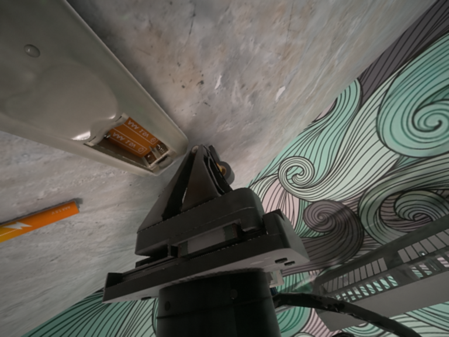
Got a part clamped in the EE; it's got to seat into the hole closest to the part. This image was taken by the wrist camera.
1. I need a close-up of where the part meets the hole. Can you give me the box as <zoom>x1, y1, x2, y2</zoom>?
<zoom>170, 140, 270, 240</zoom>
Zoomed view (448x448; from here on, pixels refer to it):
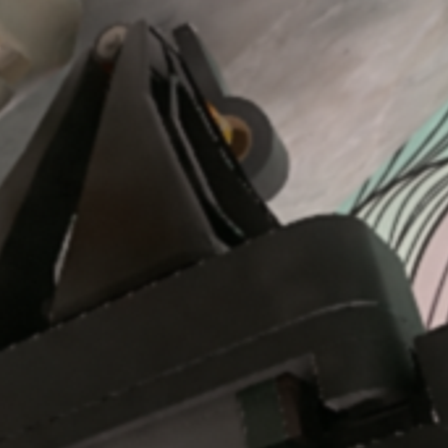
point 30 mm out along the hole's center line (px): x=197, y=108
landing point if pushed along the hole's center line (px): x=220, y=146
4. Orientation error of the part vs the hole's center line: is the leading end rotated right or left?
right
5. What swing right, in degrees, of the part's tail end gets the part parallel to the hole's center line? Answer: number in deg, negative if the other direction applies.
15
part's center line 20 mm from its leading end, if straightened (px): x=193, y=118
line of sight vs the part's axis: 40°
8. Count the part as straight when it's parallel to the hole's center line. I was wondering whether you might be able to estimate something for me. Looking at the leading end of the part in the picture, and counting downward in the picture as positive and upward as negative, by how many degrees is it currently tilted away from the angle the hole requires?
+15°
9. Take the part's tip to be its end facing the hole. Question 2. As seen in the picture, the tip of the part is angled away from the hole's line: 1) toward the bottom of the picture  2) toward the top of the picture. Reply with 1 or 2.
1
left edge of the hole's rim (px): x=204, y=141
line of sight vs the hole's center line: 18°
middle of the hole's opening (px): x=226, y=140
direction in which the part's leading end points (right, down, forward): [0.43, 0.46, 0.78]
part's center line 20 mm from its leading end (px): x=171, y=99
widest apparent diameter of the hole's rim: 45 px
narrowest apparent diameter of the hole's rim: 43 px
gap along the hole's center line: 7 mm
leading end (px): x=213, y=139
